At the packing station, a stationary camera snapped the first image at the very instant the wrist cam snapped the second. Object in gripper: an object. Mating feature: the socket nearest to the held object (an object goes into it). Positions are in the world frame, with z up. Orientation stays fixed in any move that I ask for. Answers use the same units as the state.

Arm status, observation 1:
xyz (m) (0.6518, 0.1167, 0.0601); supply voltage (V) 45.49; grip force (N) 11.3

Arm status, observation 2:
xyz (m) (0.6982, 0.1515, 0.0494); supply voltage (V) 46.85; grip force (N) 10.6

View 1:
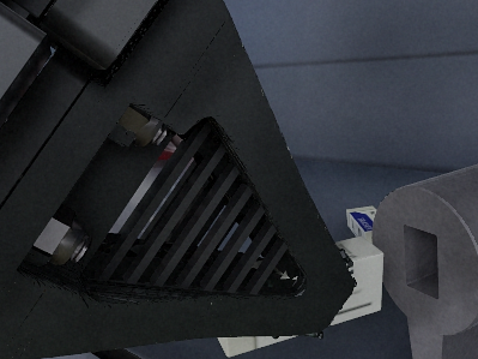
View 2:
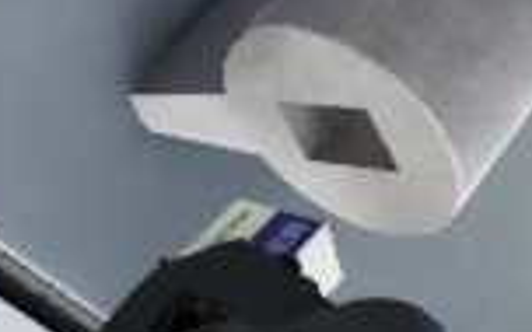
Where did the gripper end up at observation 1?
(0.6518, 0.1167, 0.0601)

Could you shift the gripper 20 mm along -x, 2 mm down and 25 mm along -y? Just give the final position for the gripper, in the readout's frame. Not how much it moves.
(0.6782, 0.1265, 0.0474)
